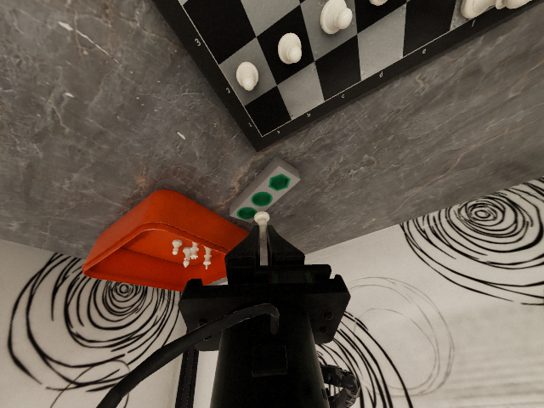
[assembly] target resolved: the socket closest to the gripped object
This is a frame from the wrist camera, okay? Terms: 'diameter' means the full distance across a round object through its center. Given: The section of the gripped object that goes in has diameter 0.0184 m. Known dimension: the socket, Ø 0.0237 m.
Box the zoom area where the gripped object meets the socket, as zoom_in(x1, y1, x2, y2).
zoom_in(210, 160, 310, 260)
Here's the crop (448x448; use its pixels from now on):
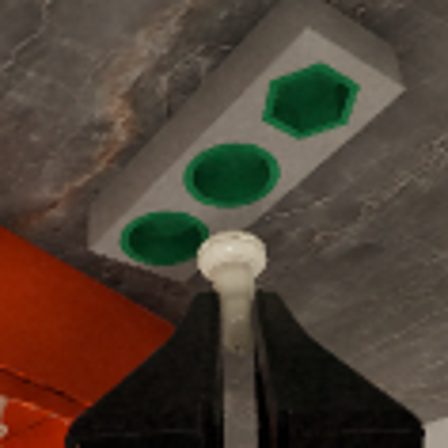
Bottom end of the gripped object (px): [231, 248]
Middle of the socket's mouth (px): [231, 176]
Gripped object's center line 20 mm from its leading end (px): [237, 311]
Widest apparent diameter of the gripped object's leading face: 65 px
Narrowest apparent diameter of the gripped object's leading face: 38 px
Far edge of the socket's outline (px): [234, 201]
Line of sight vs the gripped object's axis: 55°
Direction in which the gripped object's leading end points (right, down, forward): [-0.11, -0.77, 0.63]
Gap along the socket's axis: 30.7 mm
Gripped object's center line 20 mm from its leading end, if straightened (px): [238, 310]
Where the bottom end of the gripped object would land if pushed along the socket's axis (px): [221, 166]
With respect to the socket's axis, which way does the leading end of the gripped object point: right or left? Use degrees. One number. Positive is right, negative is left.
1
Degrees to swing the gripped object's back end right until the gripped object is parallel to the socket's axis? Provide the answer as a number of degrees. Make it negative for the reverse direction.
1
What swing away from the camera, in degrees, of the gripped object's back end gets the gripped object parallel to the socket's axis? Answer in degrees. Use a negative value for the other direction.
-1
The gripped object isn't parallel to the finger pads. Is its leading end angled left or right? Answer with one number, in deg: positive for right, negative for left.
-3
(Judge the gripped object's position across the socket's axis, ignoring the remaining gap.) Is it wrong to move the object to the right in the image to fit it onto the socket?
No
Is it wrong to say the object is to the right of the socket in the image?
Yes
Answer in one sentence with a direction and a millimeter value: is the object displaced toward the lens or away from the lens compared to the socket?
It is displaced 5.2 mm toward the lens.
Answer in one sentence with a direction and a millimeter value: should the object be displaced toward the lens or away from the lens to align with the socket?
It should be displaced 5.2 mm away from the lens.
